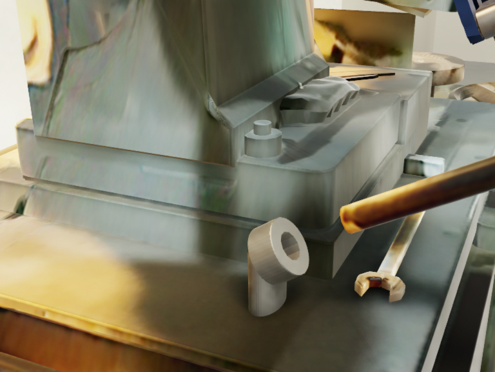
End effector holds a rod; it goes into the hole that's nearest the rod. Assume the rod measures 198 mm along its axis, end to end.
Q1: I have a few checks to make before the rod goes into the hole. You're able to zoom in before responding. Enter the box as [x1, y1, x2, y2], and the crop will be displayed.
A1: [240, 110, 440, 310]
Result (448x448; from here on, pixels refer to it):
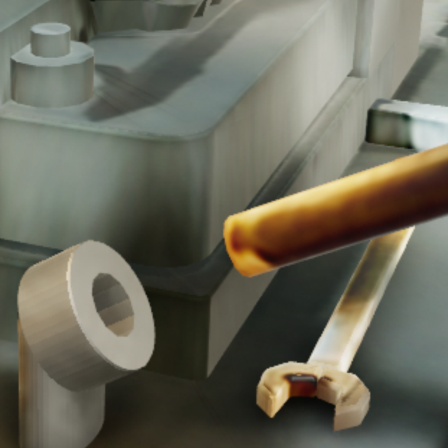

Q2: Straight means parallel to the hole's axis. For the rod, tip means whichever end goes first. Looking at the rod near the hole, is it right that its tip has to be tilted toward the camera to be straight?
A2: No
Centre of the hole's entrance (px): (113, 304)
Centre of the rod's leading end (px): (239, 246)
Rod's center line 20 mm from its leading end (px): (329, 217)
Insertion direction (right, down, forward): [-0.75, 0.39, 0.53]
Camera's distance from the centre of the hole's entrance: 32.4 cm
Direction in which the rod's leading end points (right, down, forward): [-0.80, 0.31, 0.51]

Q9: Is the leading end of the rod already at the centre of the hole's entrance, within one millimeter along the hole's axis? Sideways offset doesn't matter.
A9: No
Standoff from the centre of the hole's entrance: 33 mm
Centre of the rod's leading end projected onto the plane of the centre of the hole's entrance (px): (111, 303)
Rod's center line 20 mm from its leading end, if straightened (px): (324, 209)
